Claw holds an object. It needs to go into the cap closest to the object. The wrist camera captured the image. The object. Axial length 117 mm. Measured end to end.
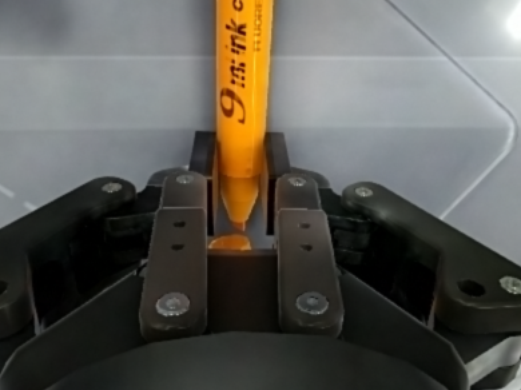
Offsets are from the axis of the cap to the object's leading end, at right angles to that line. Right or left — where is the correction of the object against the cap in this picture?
Left

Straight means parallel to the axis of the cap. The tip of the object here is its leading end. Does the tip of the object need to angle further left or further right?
Further right

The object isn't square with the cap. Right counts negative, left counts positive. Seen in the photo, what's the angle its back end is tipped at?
-11°

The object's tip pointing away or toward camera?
away

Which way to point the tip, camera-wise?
Toward the camera.
